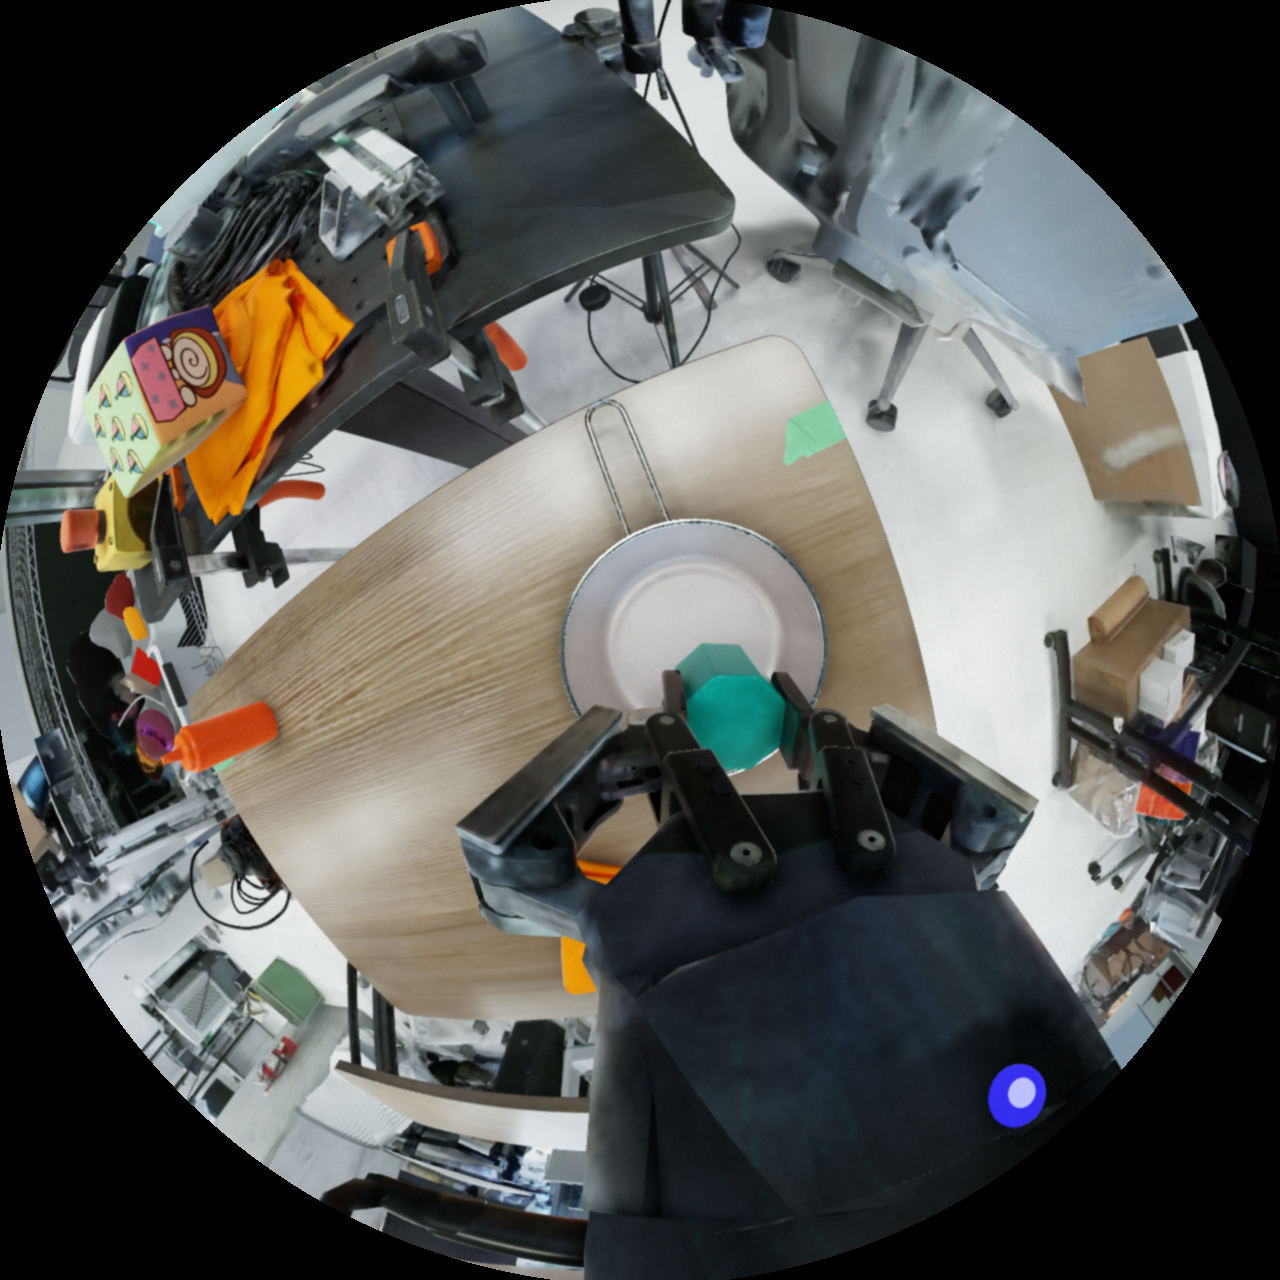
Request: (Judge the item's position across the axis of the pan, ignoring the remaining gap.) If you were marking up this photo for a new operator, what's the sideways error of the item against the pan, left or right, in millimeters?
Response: Right, 7 mm

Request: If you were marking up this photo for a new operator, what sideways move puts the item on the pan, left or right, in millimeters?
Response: Left, 7 mm

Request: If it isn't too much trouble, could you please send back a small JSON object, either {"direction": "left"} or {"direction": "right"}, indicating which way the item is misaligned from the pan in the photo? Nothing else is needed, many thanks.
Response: {"direction": "right"}

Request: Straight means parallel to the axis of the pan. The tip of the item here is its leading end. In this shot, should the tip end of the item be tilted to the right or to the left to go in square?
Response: It should be tilted to the right.

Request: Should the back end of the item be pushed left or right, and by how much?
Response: Left, 2°

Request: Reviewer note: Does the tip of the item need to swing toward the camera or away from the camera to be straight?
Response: The tip needs to swing 4° away from the camera.

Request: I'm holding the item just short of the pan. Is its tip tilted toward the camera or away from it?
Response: Toward the camera.

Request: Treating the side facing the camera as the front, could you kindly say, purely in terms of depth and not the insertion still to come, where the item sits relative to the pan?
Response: Behind it

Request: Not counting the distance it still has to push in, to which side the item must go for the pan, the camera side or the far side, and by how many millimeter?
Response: To the camera side, 6 mm.
